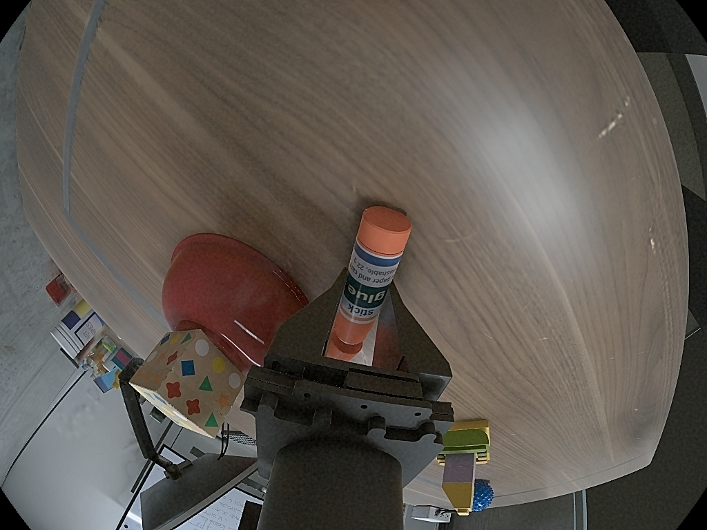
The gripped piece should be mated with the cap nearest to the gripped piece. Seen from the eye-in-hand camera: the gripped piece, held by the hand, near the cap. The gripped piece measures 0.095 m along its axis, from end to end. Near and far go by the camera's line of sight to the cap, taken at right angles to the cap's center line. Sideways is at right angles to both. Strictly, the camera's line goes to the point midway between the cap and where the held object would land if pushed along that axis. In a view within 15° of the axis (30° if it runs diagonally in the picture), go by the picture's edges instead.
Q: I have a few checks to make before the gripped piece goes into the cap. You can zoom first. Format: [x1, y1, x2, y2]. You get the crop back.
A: [300, 220, 470, 390]
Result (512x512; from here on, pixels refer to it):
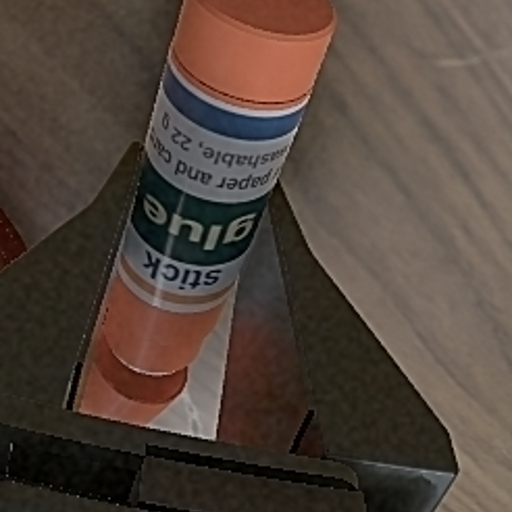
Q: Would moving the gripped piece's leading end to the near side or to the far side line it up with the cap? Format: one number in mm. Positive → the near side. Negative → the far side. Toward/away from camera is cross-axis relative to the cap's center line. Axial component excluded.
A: 1.5
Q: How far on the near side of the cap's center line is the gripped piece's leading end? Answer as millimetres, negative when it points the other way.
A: -1.5
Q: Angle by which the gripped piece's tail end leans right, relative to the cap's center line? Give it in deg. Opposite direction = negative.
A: -14.5
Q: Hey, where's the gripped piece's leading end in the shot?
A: (150, 341)
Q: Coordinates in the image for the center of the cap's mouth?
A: (141, 357)
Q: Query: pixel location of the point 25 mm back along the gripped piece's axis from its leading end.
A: (173, 272)
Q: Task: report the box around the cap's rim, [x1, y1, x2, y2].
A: [95, 315, 185, 401]
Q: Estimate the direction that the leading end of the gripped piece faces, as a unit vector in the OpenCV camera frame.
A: [-0.21, 0.76, 0.62]
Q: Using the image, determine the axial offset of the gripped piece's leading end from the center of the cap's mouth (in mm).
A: 4.8
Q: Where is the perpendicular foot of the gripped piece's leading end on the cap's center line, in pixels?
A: (149, 347)
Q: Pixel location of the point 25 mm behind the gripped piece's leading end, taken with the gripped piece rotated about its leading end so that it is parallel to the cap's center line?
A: (201, 284)
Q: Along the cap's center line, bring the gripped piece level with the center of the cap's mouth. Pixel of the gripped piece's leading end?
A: (141, 350)
